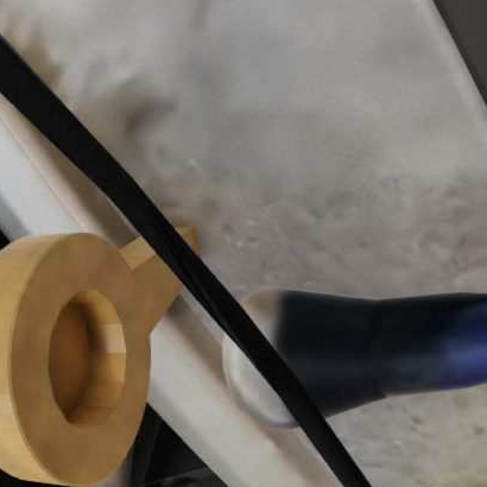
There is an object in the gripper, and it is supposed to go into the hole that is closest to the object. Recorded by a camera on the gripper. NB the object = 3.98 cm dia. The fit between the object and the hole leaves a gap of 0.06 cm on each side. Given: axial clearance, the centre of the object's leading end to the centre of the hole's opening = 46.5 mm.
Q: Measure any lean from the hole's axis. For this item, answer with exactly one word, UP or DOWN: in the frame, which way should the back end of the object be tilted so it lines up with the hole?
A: DOWN

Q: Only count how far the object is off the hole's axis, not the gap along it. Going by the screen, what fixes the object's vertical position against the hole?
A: Bring it lower

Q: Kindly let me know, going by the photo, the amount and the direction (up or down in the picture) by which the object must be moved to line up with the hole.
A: Down, 0.8 mm

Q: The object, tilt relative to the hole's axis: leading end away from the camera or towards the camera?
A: away

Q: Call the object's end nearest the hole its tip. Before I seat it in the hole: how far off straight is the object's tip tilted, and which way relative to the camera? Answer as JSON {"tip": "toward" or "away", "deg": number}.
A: {"tip": "away", "deg": 4}

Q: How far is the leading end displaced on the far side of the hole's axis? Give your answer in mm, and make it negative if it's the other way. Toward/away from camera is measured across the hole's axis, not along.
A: 11.8

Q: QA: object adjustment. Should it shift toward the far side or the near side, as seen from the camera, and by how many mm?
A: Near side, 11.8 mm

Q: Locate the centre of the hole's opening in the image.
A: (89, 360)

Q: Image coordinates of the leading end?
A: (247, 362)

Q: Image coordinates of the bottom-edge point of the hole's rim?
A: (89, 431)

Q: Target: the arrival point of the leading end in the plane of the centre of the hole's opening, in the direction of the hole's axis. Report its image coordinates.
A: (111, 358)

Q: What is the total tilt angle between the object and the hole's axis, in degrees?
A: 7
